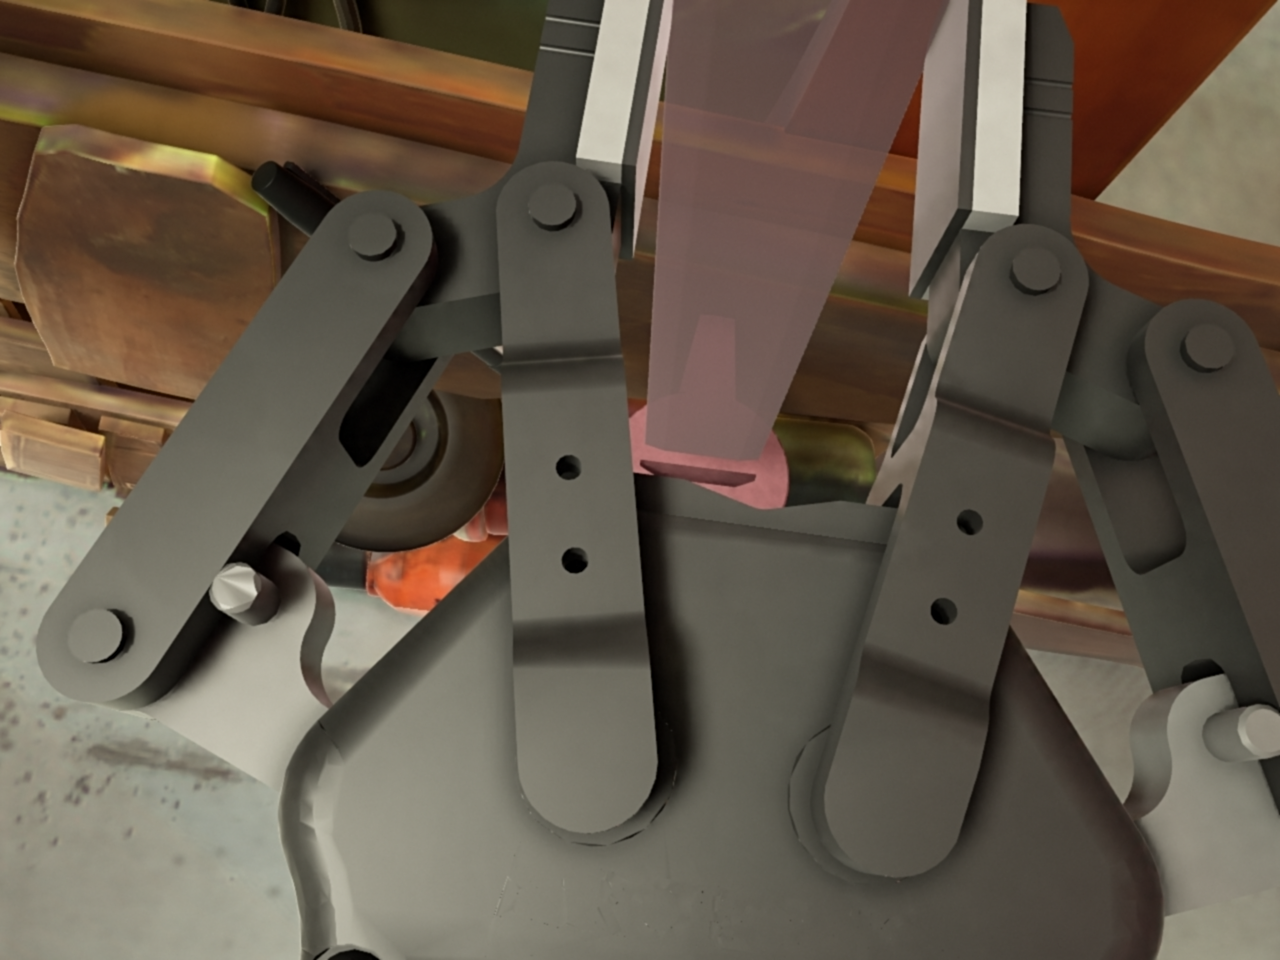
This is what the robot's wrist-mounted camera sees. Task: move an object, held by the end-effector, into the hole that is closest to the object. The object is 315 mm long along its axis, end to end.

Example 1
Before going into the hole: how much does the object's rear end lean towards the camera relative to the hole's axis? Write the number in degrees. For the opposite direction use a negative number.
5.3

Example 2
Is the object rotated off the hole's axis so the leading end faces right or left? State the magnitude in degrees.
1.2° left

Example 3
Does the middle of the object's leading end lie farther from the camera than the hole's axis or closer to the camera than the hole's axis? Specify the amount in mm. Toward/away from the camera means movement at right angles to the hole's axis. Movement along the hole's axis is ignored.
3.4 mm closer

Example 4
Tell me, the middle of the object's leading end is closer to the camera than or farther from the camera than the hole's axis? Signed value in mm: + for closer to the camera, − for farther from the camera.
3.4
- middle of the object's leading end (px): (701, 452)
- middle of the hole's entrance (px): (697, 474)
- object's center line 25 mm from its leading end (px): (707, 429)
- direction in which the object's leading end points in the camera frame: [-0.01, 0.24, 0.97]
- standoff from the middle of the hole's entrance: 29.7 mm
